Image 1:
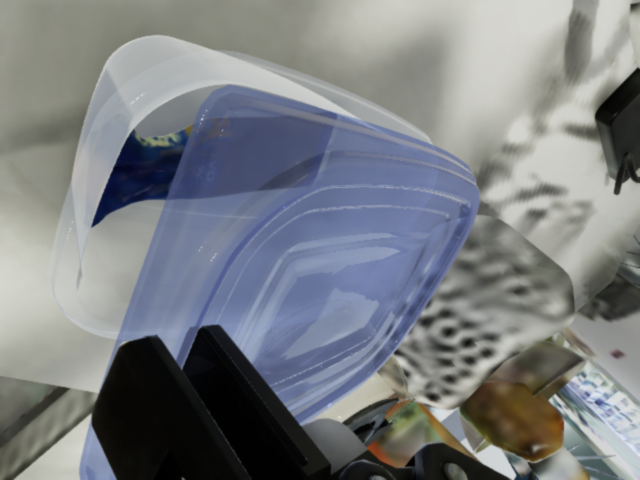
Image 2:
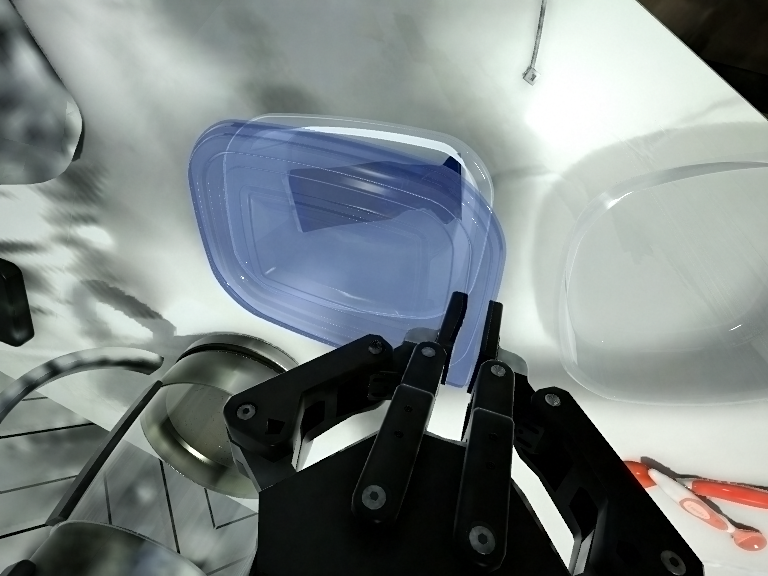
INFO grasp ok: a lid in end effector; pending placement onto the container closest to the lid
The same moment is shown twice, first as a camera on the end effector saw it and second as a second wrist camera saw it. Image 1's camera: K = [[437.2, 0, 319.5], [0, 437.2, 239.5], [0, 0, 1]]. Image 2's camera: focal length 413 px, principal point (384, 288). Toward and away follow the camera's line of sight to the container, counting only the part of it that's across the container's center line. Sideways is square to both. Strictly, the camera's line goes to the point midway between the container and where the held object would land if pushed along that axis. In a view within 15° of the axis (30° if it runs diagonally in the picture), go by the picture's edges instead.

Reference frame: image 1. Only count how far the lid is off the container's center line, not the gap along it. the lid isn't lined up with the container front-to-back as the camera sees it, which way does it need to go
back, away from the camera
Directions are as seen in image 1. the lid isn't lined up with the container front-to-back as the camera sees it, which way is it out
forward, toward the camera
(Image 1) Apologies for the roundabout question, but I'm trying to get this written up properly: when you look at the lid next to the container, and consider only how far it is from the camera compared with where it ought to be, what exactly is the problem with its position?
It's too close to the camera
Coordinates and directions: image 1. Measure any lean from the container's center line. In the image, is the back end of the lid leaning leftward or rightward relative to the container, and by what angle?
Rightward, 13°
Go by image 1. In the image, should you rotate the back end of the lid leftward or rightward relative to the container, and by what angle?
Leftward, 13°
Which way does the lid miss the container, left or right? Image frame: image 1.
left
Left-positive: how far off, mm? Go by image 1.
0.6 mm
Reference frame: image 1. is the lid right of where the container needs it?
no
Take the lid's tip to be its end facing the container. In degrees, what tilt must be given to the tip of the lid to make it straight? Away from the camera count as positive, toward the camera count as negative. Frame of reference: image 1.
+5°
